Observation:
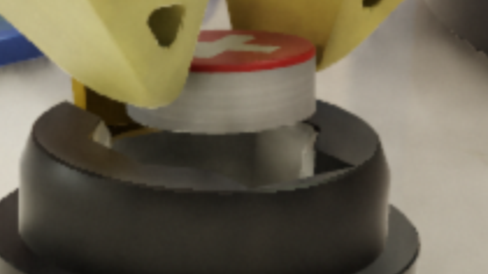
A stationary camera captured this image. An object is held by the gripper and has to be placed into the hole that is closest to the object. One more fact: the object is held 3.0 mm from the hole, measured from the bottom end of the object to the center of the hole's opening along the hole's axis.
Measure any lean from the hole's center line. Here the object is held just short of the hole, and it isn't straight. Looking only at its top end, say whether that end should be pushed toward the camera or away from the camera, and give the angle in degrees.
Toward the camera, 5°
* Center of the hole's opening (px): (215, 136)
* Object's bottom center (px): (221, 113)
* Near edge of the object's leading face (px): (219, 134)
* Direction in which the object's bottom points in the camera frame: [0.03, 0.97, 0.25]
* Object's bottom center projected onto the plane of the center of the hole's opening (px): (220, 137)
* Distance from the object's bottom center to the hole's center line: 1 mm
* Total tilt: 6°
